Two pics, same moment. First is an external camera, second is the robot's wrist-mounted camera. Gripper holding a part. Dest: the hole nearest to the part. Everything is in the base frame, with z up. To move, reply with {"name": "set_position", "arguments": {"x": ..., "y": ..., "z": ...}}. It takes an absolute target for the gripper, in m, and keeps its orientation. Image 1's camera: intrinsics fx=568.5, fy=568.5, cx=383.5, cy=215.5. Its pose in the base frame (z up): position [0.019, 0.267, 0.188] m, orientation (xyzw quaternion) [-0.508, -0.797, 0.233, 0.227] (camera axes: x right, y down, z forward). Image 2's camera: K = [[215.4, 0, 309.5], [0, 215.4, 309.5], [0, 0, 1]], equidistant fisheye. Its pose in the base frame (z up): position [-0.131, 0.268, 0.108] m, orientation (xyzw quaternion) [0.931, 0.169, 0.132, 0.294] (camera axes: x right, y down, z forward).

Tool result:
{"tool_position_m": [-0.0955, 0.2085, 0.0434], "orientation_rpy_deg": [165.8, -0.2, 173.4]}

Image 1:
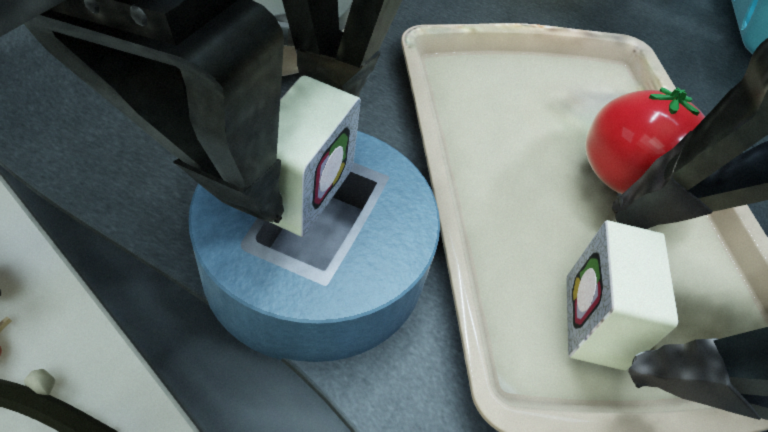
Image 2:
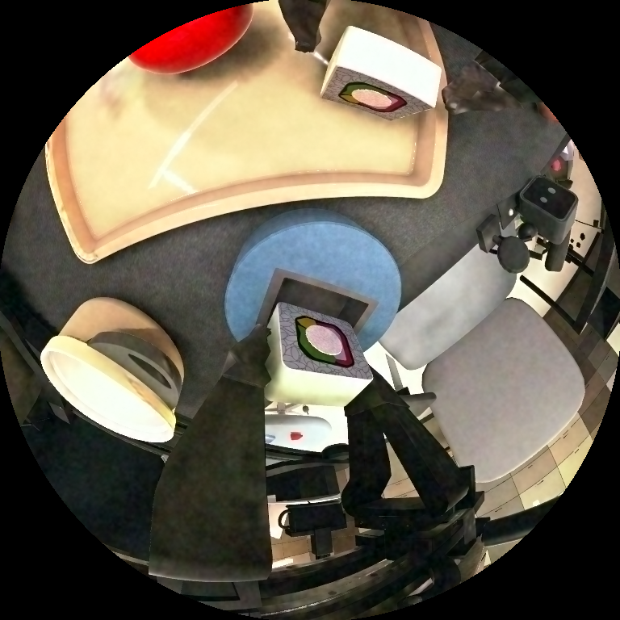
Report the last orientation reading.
[165.8, -0.2, 173.4]
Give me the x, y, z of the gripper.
[-0.0955, 0.2085, 0.0434]
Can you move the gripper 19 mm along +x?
{"name": "set_position", "arguments": {"x": -0.0765, "y": 0.2085, "z": 0.0434}}
